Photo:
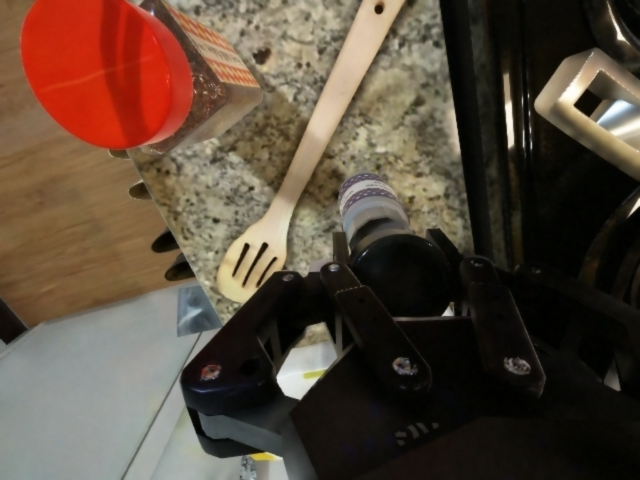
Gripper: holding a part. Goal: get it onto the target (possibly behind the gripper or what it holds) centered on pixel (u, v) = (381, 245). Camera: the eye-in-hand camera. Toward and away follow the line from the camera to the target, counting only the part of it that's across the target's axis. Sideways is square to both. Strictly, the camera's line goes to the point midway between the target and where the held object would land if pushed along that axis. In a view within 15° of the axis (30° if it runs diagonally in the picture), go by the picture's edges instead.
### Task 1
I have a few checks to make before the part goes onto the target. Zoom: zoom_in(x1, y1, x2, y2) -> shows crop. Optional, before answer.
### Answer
zoom_in(280, 160, 470, 350)
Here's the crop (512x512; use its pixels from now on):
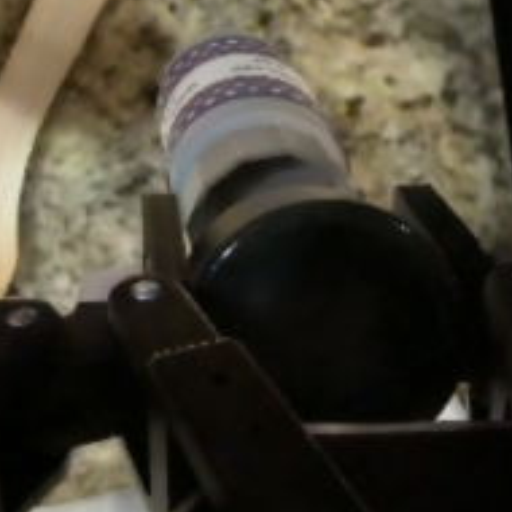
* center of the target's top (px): [274, 231]
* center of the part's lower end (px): [299, 305]
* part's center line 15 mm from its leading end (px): [317, 329]
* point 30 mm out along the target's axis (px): [299, 299]
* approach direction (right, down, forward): [0.02, -0.41, 0.91]
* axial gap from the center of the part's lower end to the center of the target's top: 36.4 mm
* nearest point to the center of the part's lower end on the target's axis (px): [305, 316]
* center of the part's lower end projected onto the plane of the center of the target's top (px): [268, 221]
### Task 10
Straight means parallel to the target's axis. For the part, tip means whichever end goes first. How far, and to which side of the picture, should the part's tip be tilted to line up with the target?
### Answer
6° to the right
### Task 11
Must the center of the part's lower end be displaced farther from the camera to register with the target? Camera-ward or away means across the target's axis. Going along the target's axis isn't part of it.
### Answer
yes
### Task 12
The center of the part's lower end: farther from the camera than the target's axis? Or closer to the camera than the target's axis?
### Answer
closer
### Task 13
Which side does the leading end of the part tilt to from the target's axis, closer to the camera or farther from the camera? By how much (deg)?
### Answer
14 deg farther
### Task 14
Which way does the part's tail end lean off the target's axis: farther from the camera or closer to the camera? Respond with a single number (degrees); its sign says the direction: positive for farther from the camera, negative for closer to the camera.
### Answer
-14
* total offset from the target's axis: 2.8 mm
